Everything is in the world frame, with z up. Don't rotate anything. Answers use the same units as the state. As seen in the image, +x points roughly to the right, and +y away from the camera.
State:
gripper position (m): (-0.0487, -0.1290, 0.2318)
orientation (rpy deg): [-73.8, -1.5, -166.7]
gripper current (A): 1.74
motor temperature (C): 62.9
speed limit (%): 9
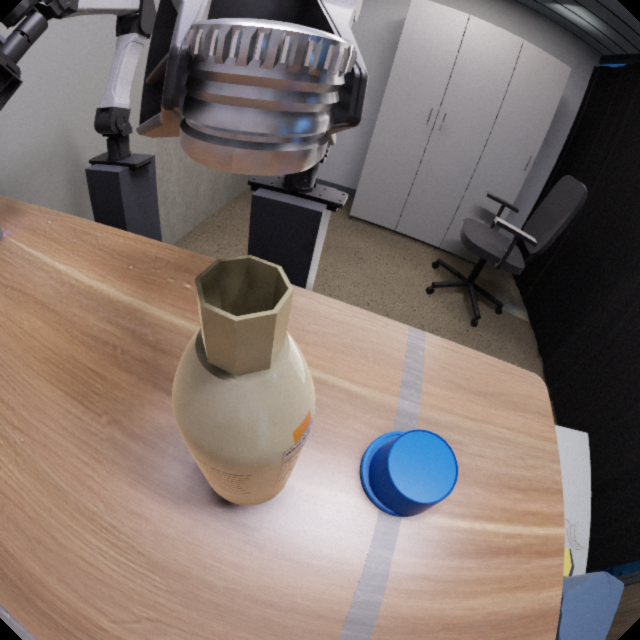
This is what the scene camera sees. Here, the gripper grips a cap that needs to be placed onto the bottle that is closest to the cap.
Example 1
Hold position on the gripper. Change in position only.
(0.0000, 0.0000, 0.0000)
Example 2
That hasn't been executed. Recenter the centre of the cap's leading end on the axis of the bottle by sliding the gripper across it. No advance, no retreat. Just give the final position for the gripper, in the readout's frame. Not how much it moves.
(-0.0475, -0.1361, 0.2318)
